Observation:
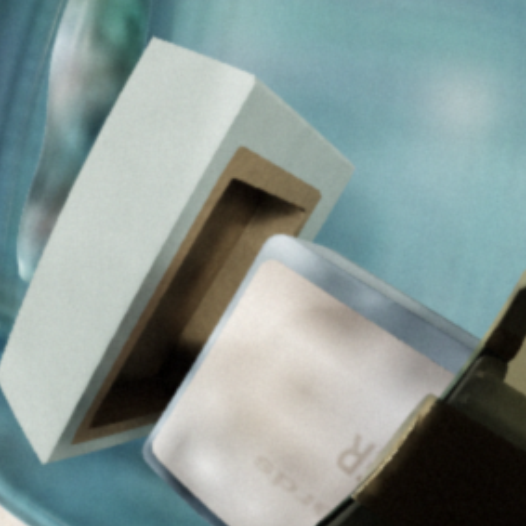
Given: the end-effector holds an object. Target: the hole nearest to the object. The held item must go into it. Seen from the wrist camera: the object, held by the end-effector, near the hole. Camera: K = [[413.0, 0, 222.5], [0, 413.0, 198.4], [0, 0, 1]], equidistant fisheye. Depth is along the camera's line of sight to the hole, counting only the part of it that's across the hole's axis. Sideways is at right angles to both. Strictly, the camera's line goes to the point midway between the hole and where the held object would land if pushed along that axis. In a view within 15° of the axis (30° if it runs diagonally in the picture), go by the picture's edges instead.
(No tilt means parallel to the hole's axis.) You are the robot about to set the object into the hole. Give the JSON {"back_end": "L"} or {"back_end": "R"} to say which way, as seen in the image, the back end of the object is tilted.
{"back_end": "R"}
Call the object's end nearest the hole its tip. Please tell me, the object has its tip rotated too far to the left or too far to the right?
Too far to the left.
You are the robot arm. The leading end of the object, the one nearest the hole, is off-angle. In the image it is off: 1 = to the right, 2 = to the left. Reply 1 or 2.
2
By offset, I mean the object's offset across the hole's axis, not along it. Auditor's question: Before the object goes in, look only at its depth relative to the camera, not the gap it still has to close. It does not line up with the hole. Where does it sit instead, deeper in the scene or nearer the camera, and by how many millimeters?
Deeper in the scene, 6.9 mm
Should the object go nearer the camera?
Yes
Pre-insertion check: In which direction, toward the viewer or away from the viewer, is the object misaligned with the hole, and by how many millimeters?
Away from the viewer, 6.9 mm
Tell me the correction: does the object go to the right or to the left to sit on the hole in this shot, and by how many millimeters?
To the left, 0.7 millimeters
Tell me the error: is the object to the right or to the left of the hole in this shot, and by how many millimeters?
To the right, 0.7 millimeters
